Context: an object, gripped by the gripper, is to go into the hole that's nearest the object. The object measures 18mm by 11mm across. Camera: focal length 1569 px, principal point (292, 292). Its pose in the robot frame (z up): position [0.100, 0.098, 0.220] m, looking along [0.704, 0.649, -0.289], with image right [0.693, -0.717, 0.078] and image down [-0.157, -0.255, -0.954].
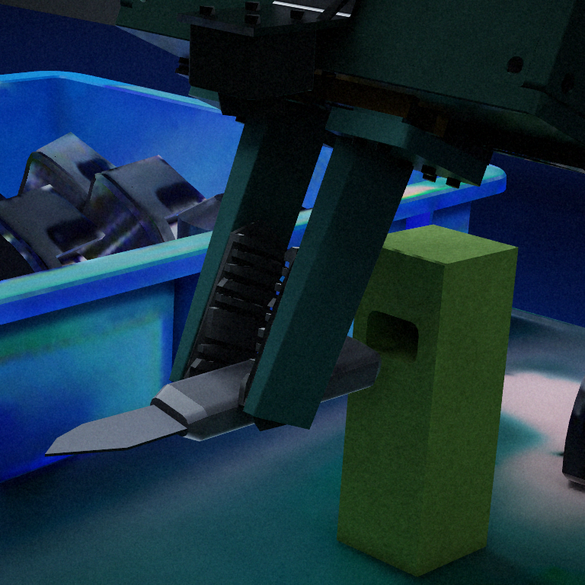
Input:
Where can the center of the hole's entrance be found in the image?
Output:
(391, 337)
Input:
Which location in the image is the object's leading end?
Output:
(363, 357)
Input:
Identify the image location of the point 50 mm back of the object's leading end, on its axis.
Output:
(240, 394)
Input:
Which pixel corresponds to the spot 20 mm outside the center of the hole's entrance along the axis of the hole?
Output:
(347, 349)
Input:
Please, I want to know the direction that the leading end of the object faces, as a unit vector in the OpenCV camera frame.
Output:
[0.69, -0.17, 0.70]
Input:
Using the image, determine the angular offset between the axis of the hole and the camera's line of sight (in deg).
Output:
42 deg
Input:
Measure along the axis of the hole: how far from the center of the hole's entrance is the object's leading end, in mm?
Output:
17 mm
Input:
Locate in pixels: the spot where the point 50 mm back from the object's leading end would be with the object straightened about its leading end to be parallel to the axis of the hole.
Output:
(240, 391)
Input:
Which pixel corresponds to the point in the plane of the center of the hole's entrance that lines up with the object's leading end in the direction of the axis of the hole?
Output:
(399, 346)
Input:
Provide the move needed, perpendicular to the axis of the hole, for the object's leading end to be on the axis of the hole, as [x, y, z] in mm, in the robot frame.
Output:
[0.0, 3.3, 2.1]
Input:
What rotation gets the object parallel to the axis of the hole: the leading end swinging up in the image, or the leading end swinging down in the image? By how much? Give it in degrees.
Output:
Down, 1 deg
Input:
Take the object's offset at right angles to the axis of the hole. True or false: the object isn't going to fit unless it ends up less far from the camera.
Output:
False
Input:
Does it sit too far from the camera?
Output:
No.
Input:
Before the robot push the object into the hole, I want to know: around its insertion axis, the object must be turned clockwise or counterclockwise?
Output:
Counterclockwise
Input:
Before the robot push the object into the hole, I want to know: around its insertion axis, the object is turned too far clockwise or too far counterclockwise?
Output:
Too far clockwise
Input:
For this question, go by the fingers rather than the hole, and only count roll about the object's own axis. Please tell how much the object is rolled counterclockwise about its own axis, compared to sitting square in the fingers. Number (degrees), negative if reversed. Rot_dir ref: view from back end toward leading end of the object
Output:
-10
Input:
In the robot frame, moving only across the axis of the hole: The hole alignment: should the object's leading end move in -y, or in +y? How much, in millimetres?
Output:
+y, 3 mm
